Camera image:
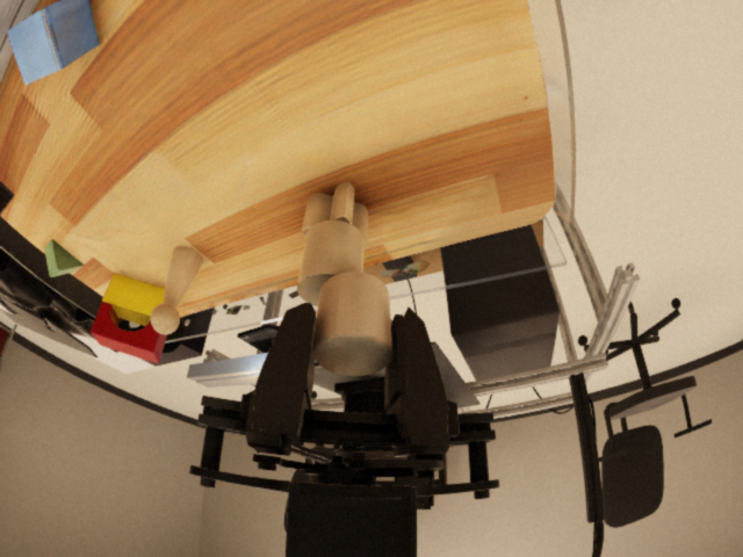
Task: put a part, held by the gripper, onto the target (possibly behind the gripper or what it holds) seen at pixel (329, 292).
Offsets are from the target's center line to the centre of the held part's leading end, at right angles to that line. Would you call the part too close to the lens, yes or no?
Yes
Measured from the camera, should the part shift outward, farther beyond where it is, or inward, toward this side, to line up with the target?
Outward
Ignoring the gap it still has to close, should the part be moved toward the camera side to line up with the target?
No
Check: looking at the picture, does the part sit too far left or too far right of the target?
Too far right
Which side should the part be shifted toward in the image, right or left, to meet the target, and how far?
Left, 11 mm
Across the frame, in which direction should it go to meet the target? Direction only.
left
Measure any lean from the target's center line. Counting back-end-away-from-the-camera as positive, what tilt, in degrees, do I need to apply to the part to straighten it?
11 degrees
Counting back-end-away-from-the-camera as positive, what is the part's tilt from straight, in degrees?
-11 degrees
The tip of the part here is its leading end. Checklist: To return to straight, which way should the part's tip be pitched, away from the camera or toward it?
The tip should be pitched 11° toward the camera.
